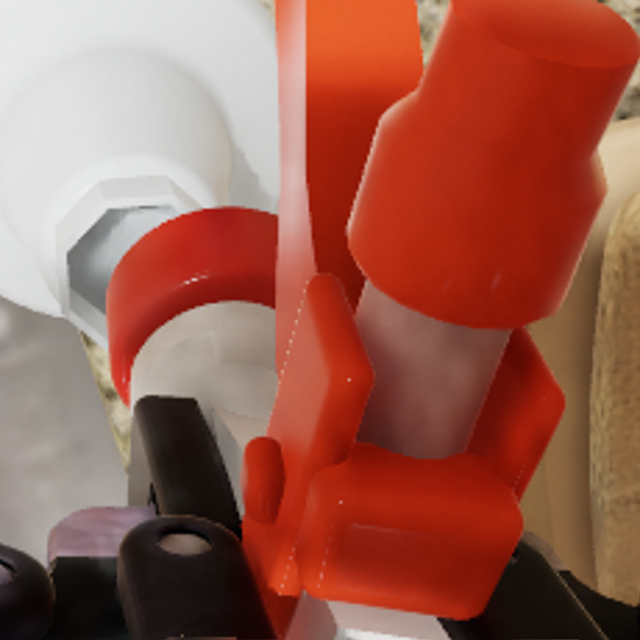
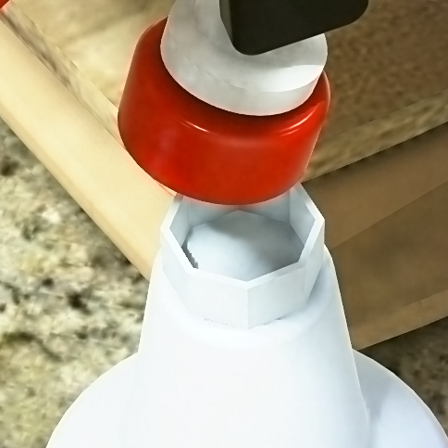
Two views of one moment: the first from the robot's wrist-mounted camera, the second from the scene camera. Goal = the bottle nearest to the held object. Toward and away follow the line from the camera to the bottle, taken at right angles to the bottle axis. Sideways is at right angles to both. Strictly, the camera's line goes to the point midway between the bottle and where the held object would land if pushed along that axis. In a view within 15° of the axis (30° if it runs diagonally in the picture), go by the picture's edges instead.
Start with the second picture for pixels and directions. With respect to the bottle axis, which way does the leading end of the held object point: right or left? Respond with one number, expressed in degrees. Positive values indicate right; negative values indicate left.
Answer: -14

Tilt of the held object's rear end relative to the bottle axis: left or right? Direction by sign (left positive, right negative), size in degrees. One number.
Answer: -14

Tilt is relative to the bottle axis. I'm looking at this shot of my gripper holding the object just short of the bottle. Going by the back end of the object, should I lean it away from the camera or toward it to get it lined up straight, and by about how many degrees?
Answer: Toward the camera, 4°

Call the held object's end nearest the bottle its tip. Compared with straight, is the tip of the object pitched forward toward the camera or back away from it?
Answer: The tip is pitched forward toward the camera.

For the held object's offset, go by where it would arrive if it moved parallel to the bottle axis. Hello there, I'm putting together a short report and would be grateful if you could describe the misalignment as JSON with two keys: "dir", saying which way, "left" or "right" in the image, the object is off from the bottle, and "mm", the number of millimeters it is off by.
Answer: {"dir": "left", "mm": 4.3}

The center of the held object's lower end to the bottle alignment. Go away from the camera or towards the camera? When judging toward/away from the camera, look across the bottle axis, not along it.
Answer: Towards
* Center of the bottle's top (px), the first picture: (141, 276)
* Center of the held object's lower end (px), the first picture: (218, 302)
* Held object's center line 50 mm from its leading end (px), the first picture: (264, 554)
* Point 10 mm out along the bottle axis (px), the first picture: (148, 299)
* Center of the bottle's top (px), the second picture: (242, 223)
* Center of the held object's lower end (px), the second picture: (214, 132)
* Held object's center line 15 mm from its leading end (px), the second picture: (235, 67)
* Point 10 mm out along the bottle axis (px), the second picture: (241, 185)
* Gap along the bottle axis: 13.3 mm
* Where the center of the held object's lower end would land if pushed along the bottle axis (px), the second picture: (215, 183)
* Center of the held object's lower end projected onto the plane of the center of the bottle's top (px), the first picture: (206, 271)

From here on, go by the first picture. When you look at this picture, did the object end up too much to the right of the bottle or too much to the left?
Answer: right

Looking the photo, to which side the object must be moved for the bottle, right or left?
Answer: Left
